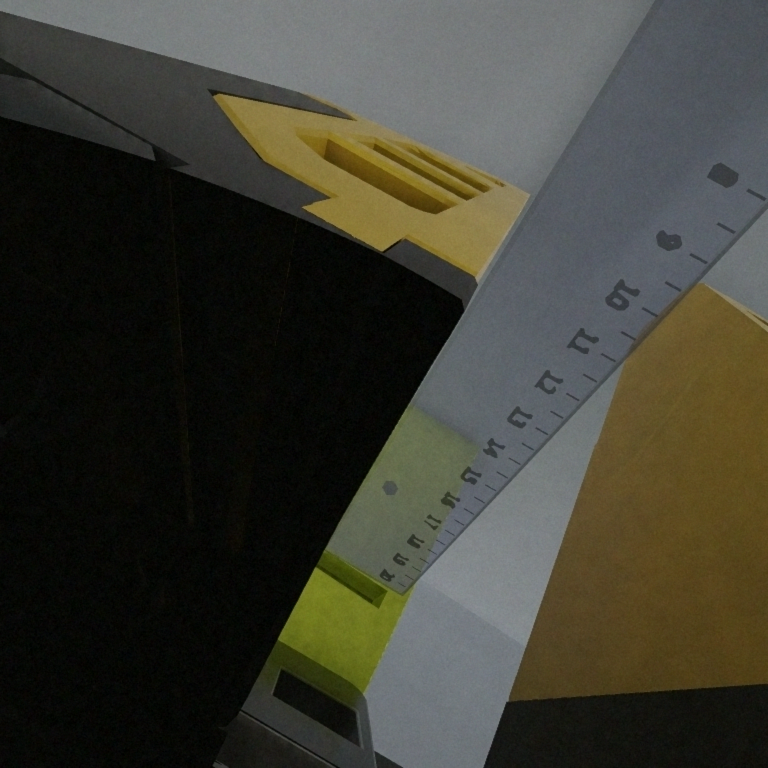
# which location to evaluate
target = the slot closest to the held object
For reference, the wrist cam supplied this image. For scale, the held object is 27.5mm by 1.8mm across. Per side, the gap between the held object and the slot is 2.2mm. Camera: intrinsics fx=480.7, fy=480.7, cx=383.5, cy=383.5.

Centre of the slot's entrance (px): (341, 572)
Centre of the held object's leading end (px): (363, 570)
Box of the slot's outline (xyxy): [295, 536, 387, 608]
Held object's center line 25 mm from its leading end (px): (395, 527)
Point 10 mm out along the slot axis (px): (347, 565)
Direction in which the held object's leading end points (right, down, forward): [-0.37, 0.69, 0.62]
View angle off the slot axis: 15 degrees
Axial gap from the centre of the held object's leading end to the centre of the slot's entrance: 15.6 mm
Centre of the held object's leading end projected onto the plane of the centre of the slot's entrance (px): (352, 580)
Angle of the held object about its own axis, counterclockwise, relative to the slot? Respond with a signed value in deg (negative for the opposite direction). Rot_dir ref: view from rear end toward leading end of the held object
3
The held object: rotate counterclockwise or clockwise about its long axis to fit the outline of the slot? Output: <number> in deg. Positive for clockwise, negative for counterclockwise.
3
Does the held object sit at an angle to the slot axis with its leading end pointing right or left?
Left
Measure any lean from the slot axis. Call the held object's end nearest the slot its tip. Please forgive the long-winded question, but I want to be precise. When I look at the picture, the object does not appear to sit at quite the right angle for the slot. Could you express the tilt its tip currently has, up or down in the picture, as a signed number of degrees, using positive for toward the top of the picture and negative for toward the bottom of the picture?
-14°
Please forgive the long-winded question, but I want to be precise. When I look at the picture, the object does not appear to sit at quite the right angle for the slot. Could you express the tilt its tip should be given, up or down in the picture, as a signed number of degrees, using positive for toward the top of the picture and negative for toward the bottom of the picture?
+14°
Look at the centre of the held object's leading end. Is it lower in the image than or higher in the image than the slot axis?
Lower
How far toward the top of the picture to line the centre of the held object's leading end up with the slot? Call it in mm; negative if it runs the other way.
2.3
